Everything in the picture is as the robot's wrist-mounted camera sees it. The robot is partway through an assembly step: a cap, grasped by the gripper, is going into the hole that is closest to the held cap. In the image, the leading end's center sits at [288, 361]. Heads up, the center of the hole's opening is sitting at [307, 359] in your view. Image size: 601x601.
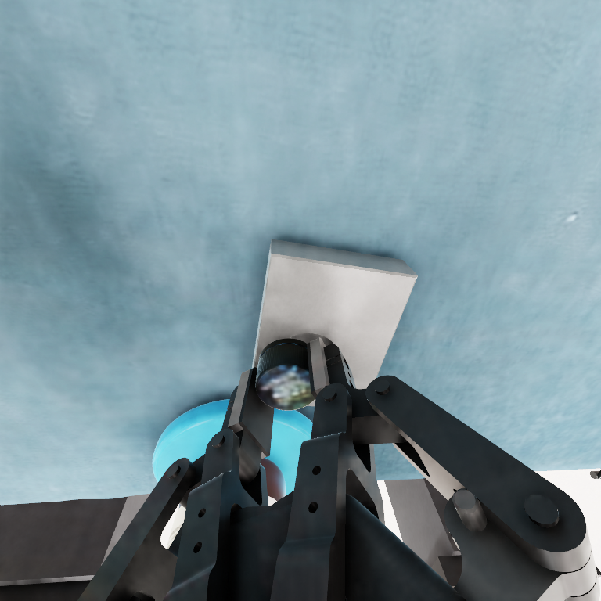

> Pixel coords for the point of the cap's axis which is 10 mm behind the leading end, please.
[289, 375]
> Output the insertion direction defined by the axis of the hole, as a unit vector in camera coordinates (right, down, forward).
[-0.07, -0.49, 0.87]
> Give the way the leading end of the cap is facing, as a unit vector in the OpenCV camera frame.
[-0.06, -0.49, 0.87]
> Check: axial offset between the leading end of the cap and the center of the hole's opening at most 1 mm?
Yes
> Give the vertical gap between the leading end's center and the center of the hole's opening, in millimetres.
1
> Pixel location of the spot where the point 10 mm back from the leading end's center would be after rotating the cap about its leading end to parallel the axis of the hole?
[289, 375]
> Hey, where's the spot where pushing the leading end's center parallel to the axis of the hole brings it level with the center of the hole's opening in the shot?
[288, 361]
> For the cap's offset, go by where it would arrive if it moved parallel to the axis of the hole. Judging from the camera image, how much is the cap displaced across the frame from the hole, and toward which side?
10 mm toward the left
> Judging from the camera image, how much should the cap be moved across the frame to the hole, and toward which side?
10 mm toward the right
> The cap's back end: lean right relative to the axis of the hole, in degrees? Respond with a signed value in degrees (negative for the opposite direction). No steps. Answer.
-1
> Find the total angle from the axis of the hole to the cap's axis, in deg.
1
